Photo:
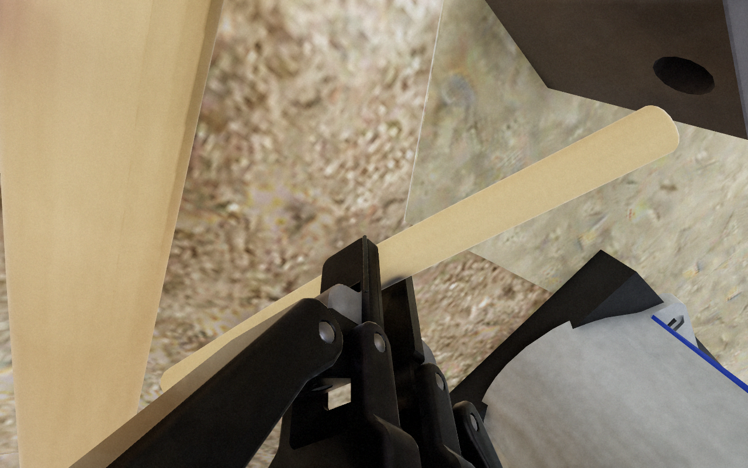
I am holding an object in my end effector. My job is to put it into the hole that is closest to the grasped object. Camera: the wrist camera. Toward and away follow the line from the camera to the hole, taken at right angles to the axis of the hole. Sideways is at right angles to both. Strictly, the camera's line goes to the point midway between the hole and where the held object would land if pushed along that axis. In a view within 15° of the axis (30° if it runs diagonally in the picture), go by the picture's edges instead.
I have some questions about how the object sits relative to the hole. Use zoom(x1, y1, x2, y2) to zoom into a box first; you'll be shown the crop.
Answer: zoom(448, 0, 748, 300)
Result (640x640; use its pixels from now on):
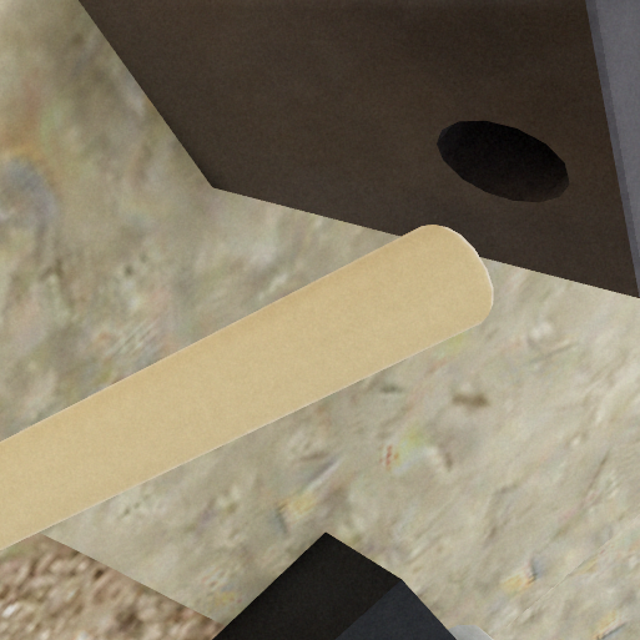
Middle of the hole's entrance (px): (500, 162)
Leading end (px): (463, 267)
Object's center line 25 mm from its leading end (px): (256, 375)
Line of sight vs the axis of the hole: 64°
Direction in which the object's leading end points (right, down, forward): [0.79, -0.46, -0.41]
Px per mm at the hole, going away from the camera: 4.7
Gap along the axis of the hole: 13 mm
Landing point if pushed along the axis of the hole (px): (554, 170)
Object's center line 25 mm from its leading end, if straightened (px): (311, 429)
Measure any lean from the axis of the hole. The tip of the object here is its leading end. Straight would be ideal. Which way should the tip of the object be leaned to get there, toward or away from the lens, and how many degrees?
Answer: Away from the lens, 2°
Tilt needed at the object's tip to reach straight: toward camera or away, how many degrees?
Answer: Away, 2°
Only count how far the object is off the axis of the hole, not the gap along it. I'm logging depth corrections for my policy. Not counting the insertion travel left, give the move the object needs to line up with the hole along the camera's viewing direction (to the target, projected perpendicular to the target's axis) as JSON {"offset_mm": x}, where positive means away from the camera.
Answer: {"offset_mm": 3}
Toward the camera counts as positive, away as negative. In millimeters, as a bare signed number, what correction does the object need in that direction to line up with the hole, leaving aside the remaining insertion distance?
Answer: -3
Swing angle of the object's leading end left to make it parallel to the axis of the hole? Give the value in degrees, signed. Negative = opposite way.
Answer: 23
